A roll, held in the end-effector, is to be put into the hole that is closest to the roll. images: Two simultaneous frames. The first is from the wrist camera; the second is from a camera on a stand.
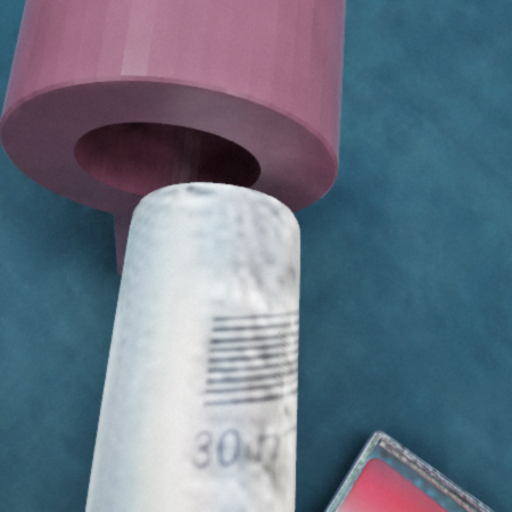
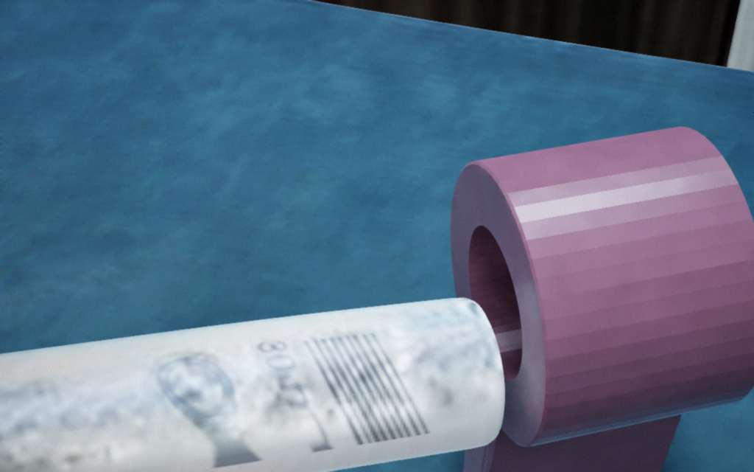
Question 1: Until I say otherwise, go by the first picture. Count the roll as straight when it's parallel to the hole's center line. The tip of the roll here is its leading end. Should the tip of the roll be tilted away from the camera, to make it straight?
No
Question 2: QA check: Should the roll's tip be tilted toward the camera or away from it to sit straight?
The tip should be tilted 5° toward the camera.
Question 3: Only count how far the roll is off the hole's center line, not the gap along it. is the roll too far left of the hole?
no
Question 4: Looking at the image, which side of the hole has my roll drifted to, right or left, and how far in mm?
Right, 11.4 mm
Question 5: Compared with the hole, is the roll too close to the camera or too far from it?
Too far
